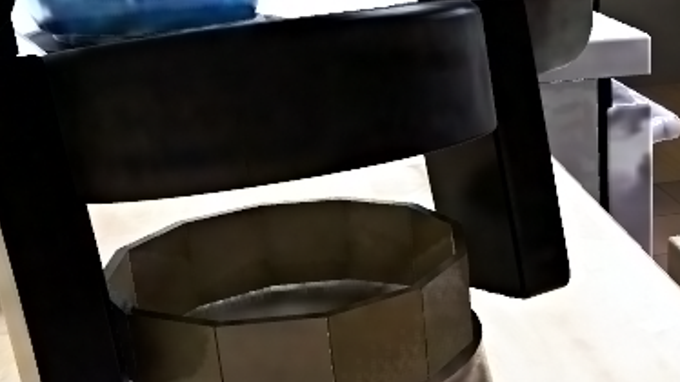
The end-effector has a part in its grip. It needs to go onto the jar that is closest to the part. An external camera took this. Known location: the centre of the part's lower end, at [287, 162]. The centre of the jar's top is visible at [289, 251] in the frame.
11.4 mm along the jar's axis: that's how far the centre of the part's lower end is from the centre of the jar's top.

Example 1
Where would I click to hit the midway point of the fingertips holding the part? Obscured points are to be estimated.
[320, 360]

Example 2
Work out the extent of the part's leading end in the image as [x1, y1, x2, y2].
[57, 125, 498, 213]

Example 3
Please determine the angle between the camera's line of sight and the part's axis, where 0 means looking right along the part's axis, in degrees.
83 deg

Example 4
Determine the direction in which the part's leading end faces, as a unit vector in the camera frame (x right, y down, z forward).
[0.13, 0.97, 0.22]

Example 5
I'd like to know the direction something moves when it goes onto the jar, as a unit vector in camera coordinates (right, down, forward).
[0.02, 0.94, 0.33]

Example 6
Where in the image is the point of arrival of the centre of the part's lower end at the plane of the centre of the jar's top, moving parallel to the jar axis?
[298, 256]

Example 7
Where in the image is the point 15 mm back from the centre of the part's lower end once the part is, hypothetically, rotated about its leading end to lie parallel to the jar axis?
[271, 30]

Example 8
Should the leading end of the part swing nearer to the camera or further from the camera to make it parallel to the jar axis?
further

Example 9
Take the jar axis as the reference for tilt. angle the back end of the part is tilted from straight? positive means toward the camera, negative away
-8°

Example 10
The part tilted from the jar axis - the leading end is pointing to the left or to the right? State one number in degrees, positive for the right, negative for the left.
+4

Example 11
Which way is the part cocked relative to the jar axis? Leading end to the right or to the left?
right

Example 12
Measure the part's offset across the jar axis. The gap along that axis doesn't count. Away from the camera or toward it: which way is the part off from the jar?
toward

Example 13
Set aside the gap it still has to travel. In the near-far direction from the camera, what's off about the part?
It's too near the camera.
